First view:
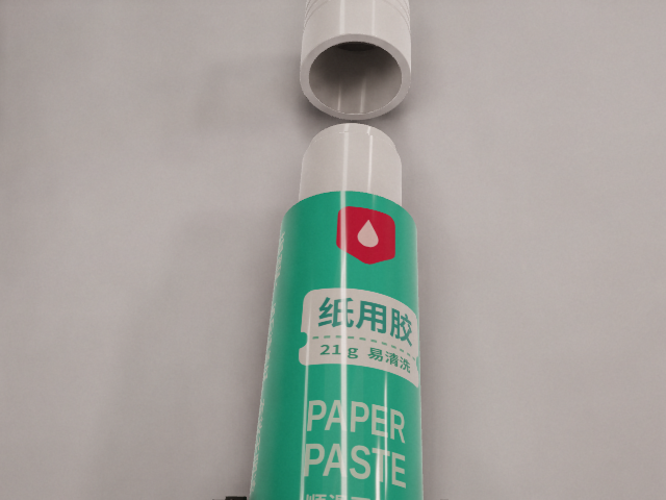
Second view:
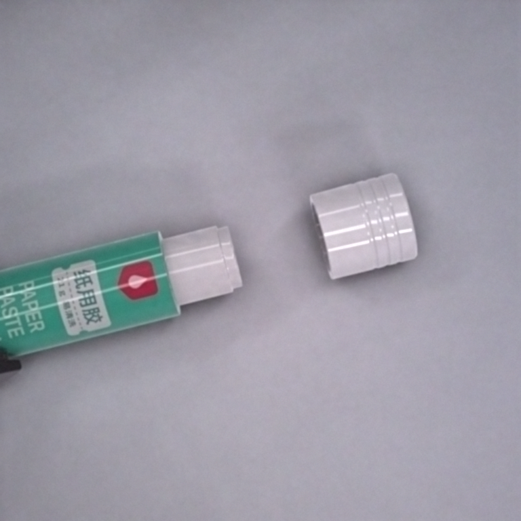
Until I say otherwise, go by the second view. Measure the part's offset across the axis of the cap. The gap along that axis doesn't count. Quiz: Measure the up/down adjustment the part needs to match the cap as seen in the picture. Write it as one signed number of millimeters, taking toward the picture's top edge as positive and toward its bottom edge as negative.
-0.9 mm

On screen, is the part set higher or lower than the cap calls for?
higher

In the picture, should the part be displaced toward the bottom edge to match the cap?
Yes

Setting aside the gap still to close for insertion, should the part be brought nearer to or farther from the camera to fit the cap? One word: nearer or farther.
farther

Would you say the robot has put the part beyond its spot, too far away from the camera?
No
